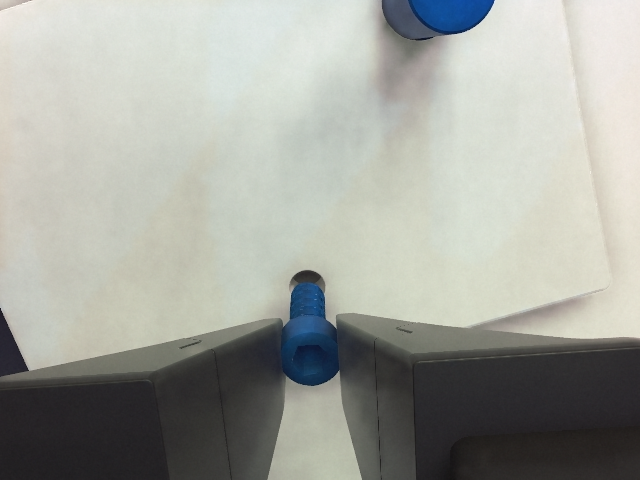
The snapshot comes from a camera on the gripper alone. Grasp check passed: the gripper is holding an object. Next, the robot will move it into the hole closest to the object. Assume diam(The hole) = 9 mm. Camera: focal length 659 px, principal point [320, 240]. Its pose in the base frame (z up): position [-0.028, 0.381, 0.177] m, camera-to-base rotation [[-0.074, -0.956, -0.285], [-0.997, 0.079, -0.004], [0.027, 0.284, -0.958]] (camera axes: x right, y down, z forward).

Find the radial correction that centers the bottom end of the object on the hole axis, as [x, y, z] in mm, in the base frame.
[-1.6, 0.2, 0.0]
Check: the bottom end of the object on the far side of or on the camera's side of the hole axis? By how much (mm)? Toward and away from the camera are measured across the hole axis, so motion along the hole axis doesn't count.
Camera's side, 2 mm
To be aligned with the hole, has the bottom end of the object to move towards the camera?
No
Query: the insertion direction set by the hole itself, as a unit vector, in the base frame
[0.00, 0.00, -1.00]
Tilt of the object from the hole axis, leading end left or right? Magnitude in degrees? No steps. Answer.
Left, 1°
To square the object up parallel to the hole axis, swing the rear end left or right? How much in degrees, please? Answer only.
Left, 1°
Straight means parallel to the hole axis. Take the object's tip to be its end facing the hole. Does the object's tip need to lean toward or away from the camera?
It needs to lean away from the camera.
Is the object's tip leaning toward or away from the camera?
It's leaning toward the camera.
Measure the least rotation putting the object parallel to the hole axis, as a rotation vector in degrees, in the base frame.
[0, 5, 0]
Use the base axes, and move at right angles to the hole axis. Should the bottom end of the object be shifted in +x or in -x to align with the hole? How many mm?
-x, 2 mm
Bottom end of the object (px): [307, 297]
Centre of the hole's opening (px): [307, 287]
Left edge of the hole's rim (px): [289, 288]
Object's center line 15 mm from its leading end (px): [309, 328]
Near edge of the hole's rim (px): [306, 270]
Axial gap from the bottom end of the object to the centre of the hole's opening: 10 mm
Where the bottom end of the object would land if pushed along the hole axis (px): [307, 281]
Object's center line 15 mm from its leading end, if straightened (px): [308, 322]
